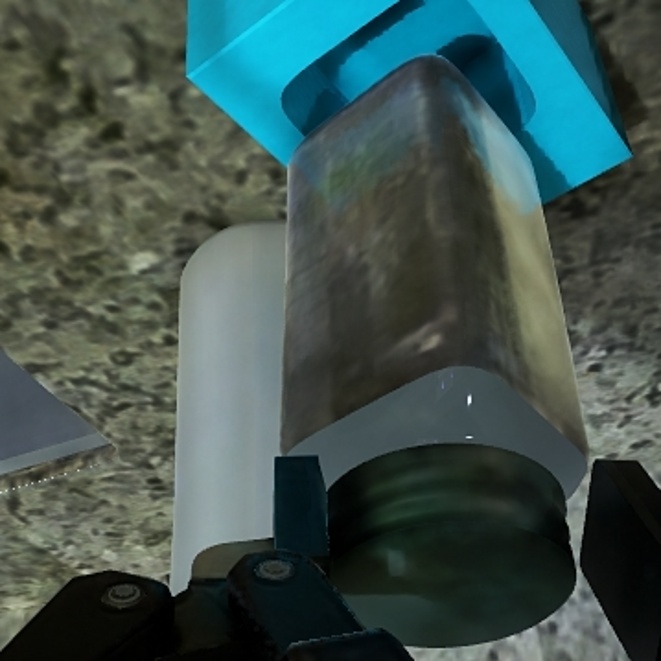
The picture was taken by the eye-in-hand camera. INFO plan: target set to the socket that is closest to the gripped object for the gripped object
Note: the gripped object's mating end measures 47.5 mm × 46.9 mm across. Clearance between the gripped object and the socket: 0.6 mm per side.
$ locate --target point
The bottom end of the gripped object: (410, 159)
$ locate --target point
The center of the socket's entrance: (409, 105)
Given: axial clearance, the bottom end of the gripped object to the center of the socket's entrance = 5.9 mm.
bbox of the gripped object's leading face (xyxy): [275, 34, 541, 261]
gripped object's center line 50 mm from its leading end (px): (428, 308)
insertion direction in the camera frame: [-0.05, -0.85, 0.52]
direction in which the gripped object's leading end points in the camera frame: [-0.01, -0.79, 0.61]
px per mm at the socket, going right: 4.3
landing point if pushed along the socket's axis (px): (407, 142)
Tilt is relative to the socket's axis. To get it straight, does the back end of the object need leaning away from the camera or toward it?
Away from the camera
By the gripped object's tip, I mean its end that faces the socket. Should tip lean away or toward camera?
toward
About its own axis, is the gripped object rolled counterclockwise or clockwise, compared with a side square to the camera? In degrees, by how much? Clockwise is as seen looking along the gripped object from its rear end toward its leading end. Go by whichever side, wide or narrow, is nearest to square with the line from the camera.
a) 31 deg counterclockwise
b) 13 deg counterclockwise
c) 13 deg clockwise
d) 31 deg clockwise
a
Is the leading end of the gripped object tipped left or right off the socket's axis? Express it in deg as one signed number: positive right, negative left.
1
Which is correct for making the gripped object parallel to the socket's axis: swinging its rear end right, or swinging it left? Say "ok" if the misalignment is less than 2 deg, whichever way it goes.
ok
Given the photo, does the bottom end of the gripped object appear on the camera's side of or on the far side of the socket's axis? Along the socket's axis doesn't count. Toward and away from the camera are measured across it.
far side
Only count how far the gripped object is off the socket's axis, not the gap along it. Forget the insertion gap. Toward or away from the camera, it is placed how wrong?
Too far away from the camera
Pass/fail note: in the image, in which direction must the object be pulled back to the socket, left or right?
Right
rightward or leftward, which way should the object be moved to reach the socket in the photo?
rightward
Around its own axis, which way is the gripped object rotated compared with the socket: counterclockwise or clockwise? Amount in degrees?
counterclockwise, 3 deg
